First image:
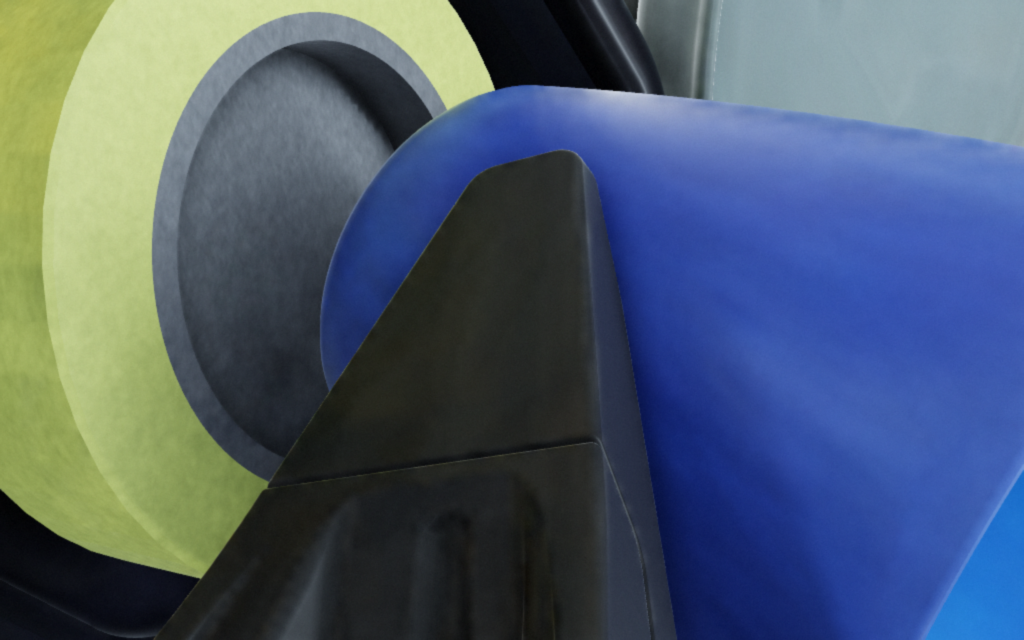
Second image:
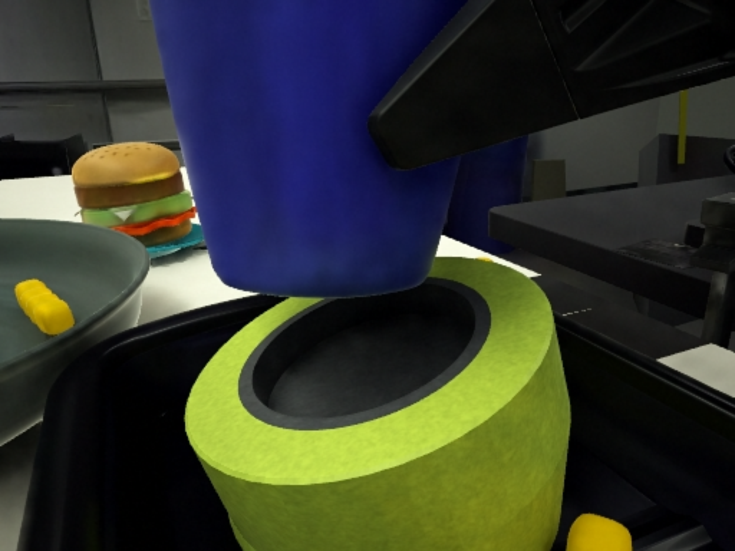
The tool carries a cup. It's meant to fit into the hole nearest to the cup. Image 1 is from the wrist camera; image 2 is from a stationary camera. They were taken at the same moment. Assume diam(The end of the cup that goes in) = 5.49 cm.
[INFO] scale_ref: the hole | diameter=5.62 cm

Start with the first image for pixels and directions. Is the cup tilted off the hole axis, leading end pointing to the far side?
yes
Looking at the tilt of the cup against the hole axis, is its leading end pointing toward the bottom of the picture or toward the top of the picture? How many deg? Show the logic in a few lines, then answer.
Leading end at (467, 271)
50 mm back along its center line: (784, 450)
If it were straight, that would be at (844, 278)
The difference has a component of 170.0 px toward the bottom of the picture
At about 9.38 px/mm, that's 170.0 / 9.38 = 18.1 mm
Its back end leans asin(18.1 / 50) = 21° that way, so its leading end points toward the top of the picture
So: up, 21 degrees
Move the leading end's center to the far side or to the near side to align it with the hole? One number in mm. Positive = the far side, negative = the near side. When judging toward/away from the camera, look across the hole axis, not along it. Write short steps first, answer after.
The first image: leading end at (467, 271), hole at (343, 254)
The second image: leading end at (324, 279), hole at (361, 339)
Let g be the gap along the axis, d the offset away from the first image's camera, and s the offset downward in the first image
s ≈ 1.9 mm
In the first image it looks 16.1 mm out along the axis: 0.74 g + 0.67 d - 0.01 s = 16.1
In the second image it looks -3.6 mm across the axis (right is positive): -0.75 d + 0.66 s = -3.6
Solving: g = 15.9 mm, d = 6.5 mm
So: -6.5
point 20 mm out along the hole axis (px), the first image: (463, 256)
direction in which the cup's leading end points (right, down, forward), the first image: [-0.69, -0.40, 0.60]
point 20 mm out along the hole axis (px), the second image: (335, 267)
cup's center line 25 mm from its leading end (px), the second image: (324, 174)
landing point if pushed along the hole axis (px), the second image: (344, 334)
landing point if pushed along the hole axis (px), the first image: (374, 269)
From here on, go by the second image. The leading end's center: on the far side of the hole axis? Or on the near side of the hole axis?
far side
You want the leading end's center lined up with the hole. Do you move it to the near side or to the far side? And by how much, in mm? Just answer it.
near side, 5.7 mm
